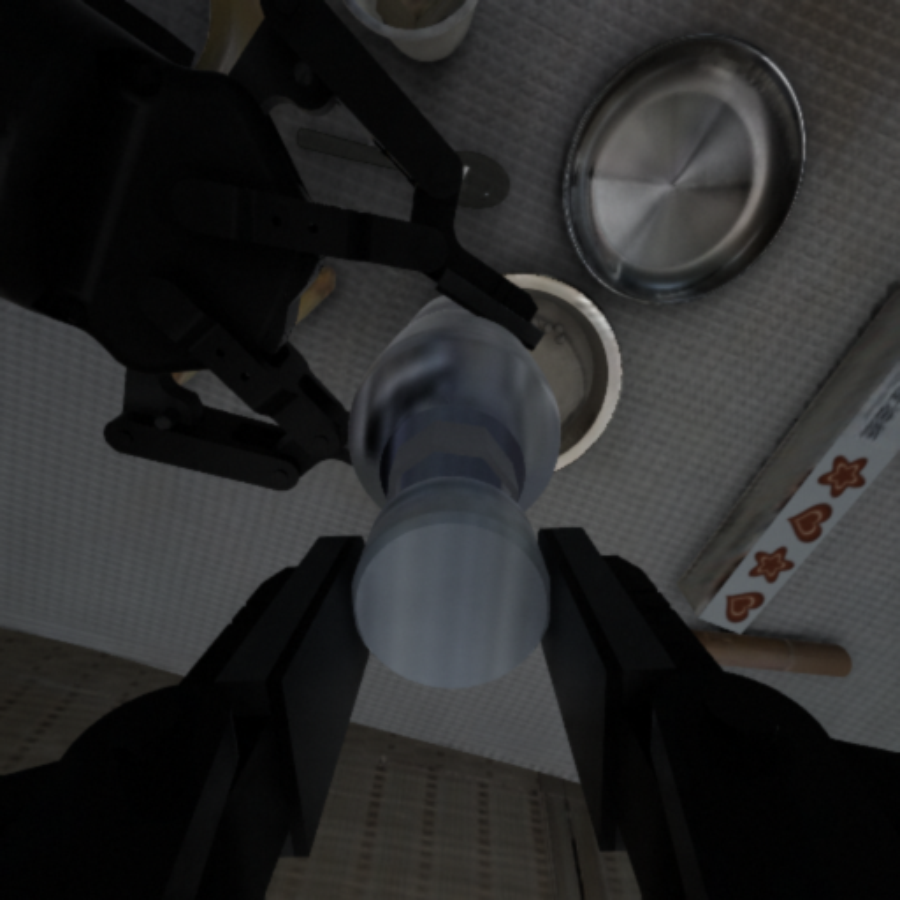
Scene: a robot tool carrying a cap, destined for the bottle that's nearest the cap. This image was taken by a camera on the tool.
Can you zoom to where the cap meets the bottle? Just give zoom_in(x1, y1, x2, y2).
zoom_in(290, 360, 580, 650)
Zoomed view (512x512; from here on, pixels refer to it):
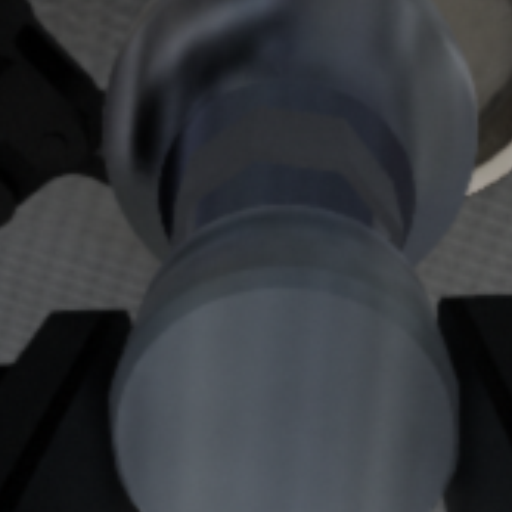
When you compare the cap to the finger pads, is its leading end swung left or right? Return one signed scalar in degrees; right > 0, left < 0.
0
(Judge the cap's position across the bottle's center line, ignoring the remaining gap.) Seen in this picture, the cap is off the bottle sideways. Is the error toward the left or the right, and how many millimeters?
Toward the right, 0.8 mm
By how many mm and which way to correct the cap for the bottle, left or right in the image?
0.8 mm left
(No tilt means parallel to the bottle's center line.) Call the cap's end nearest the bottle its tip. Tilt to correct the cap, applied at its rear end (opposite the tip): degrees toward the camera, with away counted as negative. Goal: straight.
-6°
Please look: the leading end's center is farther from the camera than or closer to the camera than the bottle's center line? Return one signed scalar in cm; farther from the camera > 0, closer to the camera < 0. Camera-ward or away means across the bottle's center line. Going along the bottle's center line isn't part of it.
+0.77
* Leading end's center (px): x=285, y=344
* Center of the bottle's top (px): x=283, y=257
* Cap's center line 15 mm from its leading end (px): x=284, y=430
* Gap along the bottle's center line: 0.48 cm
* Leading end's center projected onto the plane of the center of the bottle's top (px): x=287, y=319
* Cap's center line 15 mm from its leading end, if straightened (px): x=281, y=444
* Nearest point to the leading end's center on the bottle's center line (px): x=281, y=280
